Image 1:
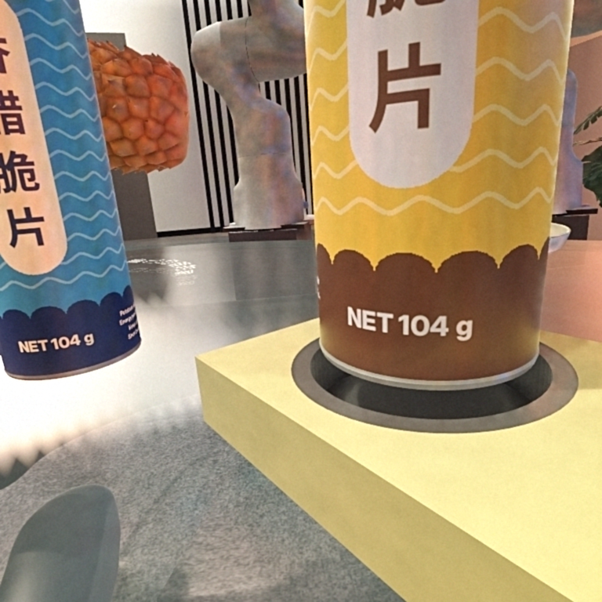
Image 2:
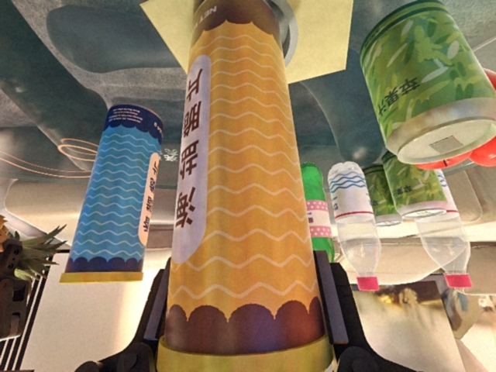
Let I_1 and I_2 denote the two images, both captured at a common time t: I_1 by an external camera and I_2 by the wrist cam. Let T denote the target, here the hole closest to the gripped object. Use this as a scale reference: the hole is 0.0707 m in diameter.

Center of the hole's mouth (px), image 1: (422, 359)
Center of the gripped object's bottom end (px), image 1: (422, 342)
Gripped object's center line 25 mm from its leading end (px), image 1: (423, 268)
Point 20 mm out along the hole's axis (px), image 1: (422, 297)
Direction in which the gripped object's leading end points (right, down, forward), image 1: [0.06, 0.96, 0.28]
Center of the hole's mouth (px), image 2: (245, 45)
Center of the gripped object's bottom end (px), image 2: (236, 40)
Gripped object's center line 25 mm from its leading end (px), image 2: (236, 63)
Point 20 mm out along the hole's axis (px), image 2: (246, 62)
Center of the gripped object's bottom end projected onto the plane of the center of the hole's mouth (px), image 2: (236, 38)
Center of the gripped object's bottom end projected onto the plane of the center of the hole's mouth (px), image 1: (422, 348)
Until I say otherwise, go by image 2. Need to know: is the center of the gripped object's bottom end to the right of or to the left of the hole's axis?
Left
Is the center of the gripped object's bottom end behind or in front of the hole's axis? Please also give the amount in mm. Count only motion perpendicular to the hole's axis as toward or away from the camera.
5.1 mm in front
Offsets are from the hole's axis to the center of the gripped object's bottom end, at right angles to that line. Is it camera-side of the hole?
Yes.
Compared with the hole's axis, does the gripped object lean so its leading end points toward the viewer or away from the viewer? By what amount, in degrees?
1 degree away
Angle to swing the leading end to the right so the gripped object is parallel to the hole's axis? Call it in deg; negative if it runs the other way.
1
